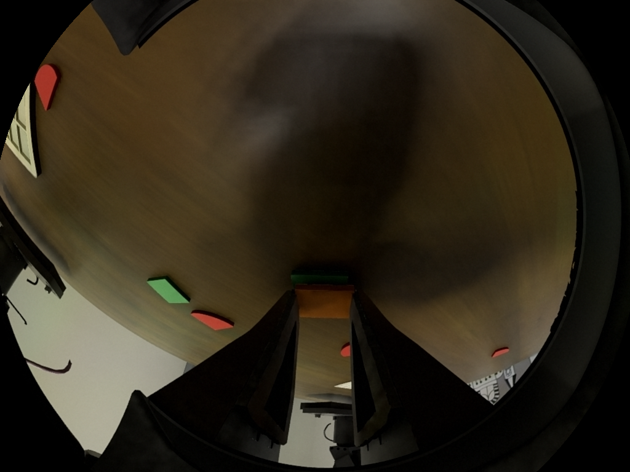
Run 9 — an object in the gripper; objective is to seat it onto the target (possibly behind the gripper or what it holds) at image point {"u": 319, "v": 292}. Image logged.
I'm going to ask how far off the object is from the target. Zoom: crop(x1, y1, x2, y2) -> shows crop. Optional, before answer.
crop(260, 240, 380, 360)
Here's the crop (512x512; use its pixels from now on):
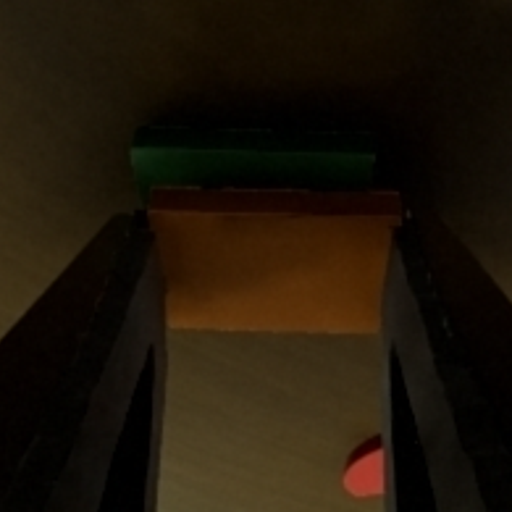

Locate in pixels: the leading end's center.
(274, 254)

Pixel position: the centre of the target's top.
(254, 223)

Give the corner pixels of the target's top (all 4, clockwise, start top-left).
(127, 148), (375, 155), (361, 284), (155, 276)

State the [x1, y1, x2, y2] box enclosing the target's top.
[127, 148, 375, 284]

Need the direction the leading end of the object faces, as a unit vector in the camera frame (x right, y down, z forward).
[0.06, -0.67, 0.74]

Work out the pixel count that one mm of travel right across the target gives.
9.1

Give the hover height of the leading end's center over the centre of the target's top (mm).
3.2

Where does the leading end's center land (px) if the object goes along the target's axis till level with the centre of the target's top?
(276, 229)

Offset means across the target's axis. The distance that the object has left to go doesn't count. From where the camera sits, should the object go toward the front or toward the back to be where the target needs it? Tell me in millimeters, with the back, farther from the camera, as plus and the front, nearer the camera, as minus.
-0.9 mm

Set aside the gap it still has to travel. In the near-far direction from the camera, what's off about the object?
It's too far from the camera.

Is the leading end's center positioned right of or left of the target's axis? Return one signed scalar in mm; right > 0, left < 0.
2.4

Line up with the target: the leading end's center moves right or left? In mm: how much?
2.4 mm left

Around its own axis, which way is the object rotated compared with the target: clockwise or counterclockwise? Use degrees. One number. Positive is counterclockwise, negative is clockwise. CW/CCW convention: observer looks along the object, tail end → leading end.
-1

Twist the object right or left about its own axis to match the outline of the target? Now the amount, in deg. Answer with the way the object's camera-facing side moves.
1° left

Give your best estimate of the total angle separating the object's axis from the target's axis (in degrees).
2

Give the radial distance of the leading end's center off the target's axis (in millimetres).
2.6
